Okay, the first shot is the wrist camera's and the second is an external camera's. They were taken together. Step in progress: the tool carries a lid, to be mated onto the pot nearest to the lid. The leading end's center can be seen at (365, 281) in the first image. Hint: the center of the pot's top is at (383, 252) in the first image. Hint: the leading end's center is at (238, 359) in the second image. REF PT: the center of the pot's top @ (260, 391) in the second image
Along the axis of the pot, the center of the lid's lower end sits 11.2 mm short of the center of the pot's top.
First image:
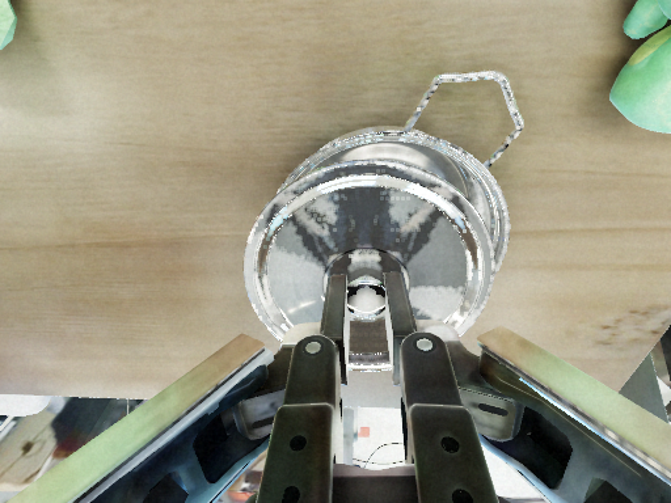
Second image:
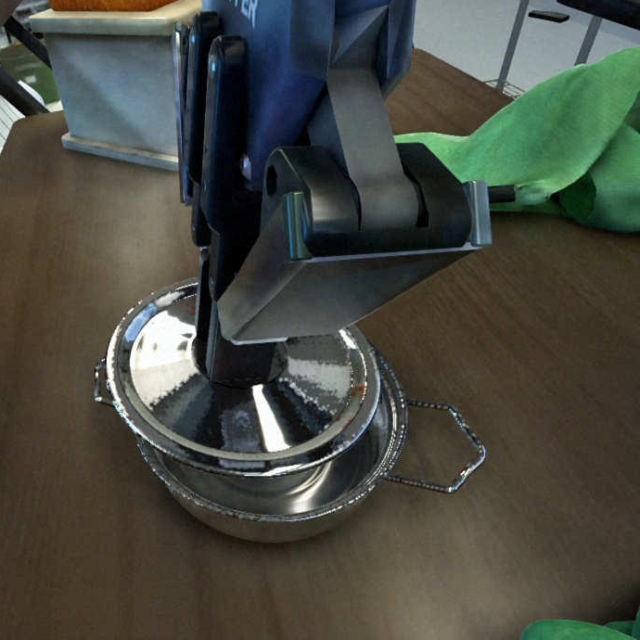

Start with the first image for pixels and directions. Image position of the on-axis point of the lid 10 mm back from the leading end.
(366, 296)
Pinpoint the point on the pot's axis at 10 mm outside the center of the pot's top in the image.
(384, 266)
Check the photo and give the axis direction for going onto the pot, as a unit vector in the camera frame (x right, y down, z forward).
[0.06, -0.58, 0.81]
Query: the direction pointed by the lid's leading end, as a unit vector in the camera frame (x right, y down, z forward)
[0.06, -0.48, 0.87]
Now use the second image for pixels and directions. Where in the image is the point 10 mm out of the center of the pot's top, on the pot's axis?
(260, 373)
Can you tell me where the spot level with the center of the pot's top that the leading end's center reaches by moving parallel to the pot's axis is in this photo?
(239, 378)
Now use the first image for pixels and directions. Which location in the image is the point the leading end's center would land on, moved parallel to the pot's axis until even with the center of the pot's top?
(365, 264)
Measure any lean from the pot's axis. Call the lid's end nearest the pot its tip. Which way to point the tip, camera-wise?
Toward the camera.
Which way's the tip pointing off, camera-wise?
Away from the camera.
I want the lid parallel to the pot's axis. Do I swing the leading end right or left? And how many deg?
1° right
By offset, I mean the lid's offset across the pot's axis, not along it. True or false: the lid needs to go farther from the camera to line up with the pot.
False
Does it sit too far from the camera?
Yes.
